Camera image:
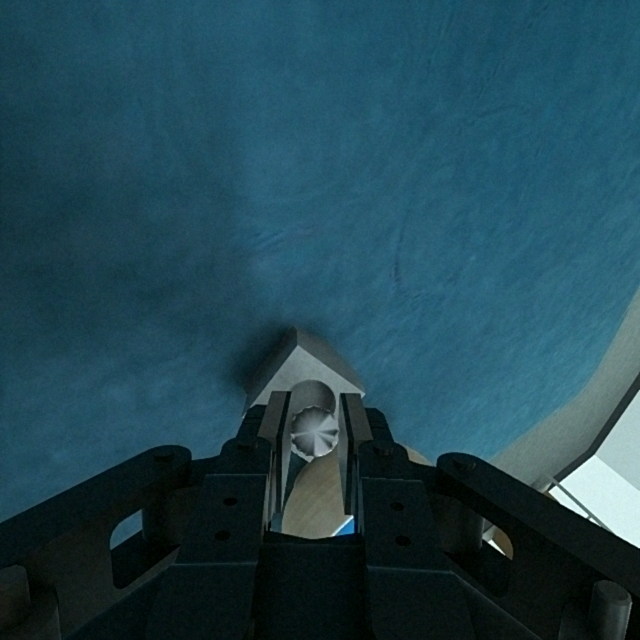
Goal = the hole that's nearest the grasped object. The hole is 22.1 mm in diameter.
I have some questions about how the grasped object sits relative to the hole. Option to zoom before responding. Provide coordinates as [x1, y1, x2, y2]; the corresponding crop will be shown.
[260, 310, 450, 500]
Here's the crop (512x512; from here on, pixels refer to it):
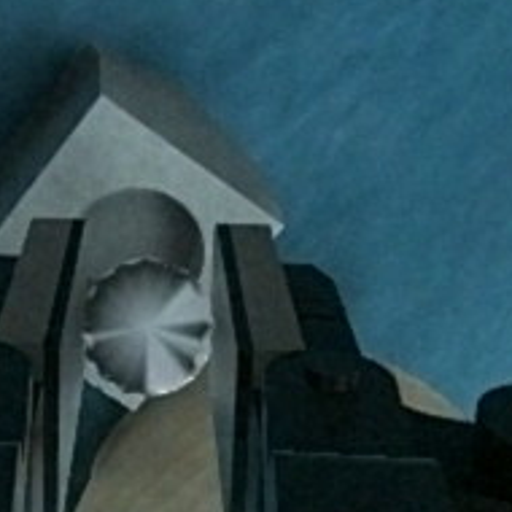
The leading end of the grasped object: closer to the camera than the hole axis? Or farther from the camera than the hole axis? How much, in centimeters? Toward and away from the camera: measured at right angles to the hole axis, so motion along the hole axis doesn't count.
0.46 cm closer
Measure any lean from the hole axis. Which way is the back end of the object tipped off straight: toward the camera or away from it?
The back end is tipped toward the camera.
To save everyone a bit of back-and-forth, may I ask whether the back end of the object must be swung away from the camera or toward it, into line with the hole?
Away
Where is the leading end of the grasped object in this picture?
(148, 325)
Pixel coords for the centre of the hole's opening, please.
(135, 254)
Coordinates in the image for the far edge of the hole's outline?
(141, 318)
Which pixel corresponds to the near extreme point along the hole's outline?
(129, 187)
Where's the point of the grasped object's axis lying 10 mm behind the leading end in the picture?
(148, 326)
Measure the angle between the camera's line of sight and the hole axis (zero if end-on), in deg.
22.0
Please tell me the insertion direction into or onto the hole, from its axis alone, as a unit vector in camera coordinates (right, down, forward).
[-0.05, -0.20, 0.98]
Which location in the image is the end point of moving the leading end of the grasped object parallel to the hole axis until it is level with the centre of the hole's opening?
(138, 226)
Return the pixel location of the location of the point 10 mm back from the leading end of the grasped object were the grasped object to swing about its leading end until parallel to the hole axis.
(152, 361)
